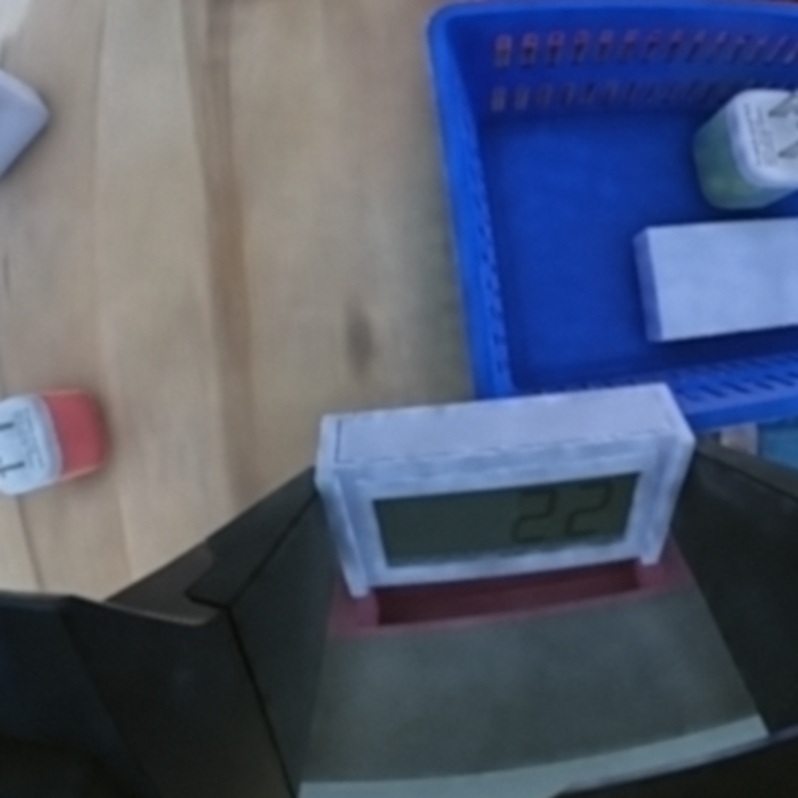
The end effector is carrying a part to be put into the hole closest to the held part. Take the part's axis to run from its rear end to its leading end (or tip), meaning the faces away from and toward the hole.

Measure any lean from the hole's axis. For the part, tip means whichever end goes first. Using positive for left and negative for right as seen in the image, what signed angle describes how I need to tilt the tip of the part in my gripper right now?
-4°
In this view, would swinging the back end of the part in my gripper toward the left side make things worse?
No
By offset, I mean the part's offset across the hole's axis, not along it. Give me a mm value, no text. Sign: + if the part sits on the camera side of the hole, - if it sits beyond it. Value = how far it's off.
2.9
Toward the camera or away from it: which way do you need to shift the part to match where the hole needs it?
Away
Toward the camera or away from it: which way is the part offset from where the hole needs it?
Toward
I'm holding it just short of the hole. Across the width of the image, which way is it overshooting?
To the left.
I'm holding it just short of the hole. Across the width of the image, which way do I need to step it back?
To the right.
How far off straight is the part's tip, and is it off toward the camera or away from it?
5°, away from the camera
